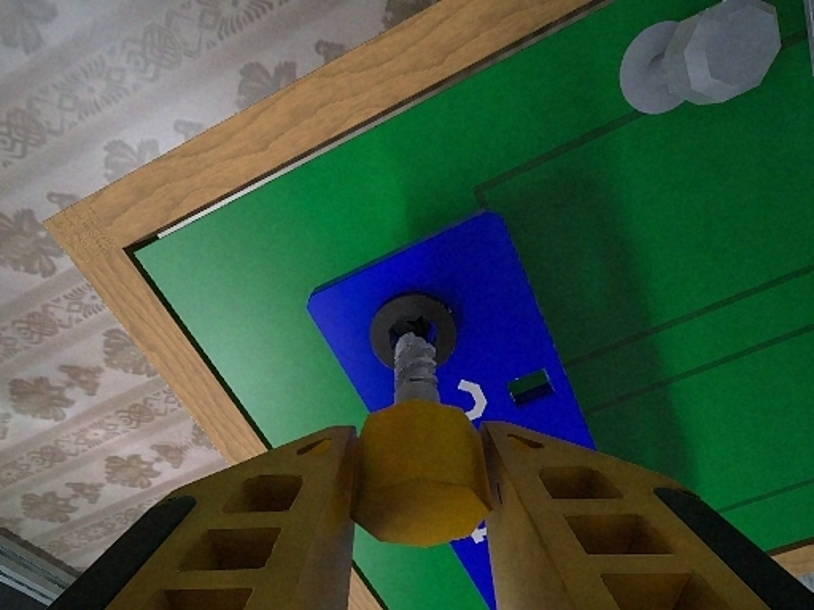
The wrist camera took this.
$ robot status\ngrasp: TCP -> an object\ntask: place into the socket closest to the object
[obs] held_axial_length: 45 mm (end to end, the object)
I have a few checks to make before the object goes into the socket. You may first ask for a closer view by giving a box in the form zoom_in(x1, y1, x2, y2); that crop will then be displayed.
zoom_in(330, 270, 520, 460)
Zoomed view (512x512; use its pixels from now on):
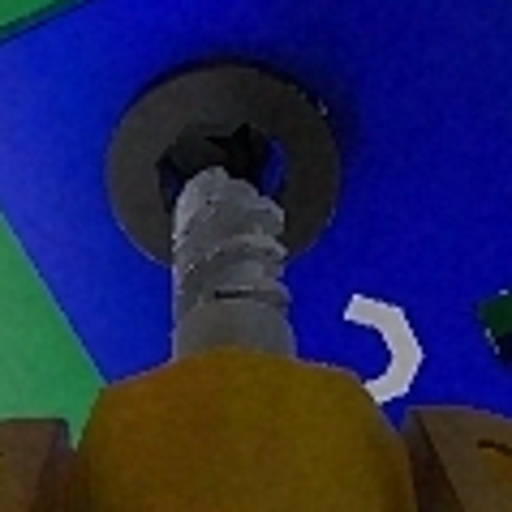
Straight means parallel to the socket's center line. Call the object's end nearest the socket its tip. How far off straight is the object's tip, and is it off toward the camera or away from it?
17°, toward the camera
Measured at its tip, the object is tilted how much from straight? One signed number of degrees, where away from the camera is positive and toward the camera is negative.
-17°
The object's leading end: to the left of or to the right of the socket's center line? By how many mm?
right, 0.3 mm
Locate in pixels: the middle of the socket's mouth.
(224, 178)
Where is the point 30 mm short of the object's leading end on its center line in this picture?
(236, 468)
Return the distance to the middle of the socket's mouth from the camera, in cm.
11.9 cm
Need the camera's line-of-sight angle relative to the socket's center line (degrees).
25 degrees
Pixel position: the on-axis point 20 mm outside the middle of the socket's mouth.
(228, 277)
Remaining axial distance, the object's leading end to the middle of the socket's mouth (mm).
5.6 mm
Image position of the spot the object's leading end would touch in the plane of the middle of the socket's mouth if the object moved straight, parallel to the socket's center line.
(226, 174)
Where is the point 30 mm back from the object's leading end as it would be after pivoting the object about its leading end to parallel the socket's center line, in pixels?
(235, 381)
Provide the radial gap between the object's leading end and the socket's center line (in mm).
0.4 mm
